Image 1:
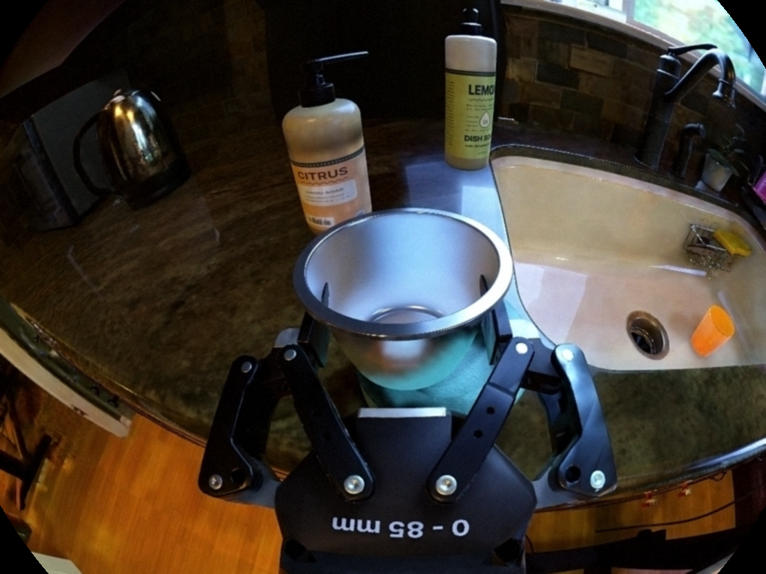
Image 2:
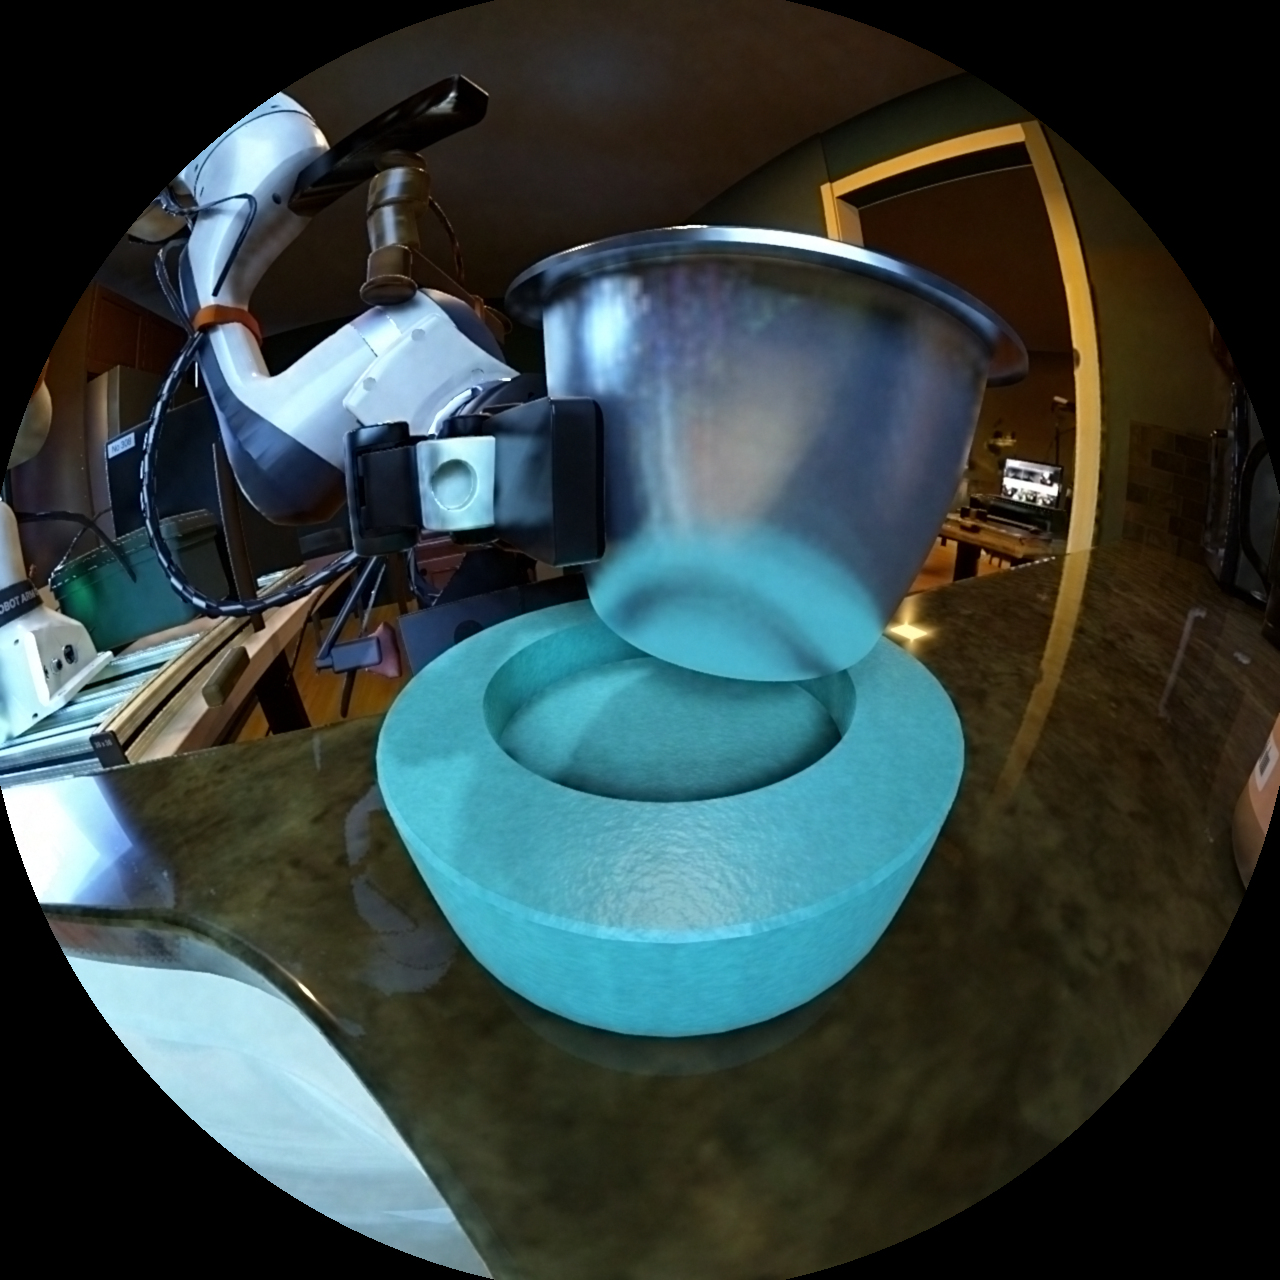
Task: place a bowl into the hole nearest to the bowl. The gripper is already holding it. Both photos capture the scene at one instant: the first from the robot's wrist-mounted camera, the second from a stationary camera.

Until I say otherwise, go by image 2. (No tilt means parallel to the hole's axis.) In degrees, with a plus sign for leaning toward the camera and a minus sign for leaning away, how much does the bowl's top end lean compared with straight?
+5.6°
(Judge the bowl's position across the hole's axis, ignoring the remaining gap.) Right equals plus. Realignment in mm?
-13 mm
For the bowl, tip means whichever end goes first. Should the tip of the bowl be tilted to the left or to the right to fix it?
The tip should be tilted to the right.
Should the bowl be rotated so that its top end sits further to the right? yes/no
no
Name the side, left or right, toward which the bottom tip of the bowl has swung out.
left
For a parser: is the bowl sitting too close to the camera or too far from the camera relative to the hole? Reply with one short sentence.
It is too far from the camera.
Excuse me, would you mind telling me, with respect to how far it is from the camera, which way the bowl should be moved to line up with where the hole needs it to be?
Nearer the camera
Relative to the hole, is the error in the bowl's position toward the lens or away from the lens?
Away from the lens
